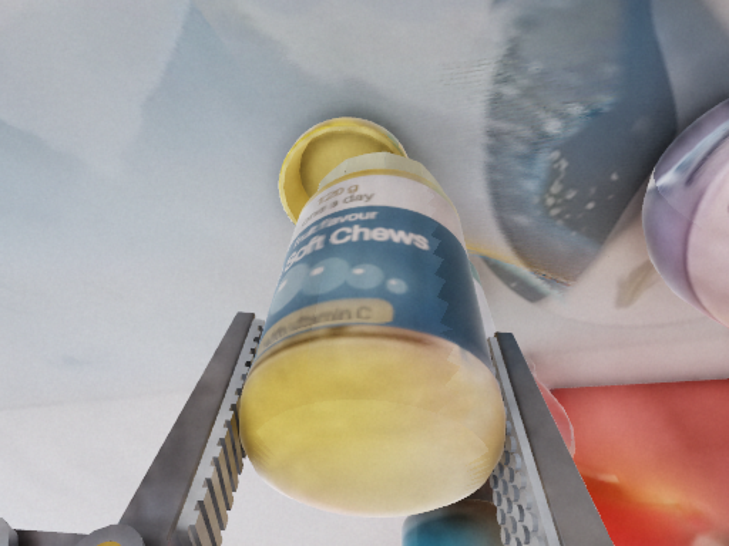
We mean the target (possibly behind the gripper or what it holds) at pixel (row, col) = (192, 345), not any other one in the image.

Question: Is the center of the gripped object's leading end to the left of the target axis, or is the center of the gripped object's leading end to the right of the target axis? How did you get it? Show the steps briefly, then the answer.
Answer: Leading end at [379, 212], target at [345, 192]
Gap along the axis ≈ 19.0 mm
Pushed straight in, it lands at [379, 192]
Its miss has a component of 33.5 px to the right
Scale that way ≈ 2.22 px/mm
Offset = 33.5 / 2.22 = 15.1 mm
So: right
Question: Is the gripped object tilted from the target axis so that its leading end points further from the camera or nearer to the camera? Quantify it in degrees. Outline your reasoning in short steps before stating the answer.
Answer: If it were straight, the gripped object would be seen about 28° from end-on
It's seen about 33° from end-on
Its back end leans 33 - 28 = 5° further from the camera, so its leading end points nearer to the camera
So: 5 degrees nearer
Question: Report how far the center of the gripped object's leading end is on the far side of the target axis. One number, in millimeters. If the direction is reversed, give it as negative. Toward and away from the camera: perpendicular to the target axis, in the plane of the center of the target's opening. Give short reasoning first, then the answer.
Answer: Leading end at [379, 212], target at [345, 192]
Gap along the axis ≈ 19.0 mm
Pushed straight in, it lands at [379, 192]
Its miss has a component of 3.9 px nearer to the camera
Scale that way ≈ 2.04 px/mm
Offset = 3.9 / 2.04 = 1.9 mm
So: -1.9
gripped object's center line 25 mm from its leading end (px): [377, 249]
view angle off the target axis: 26 degrees
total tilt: 5 degrees
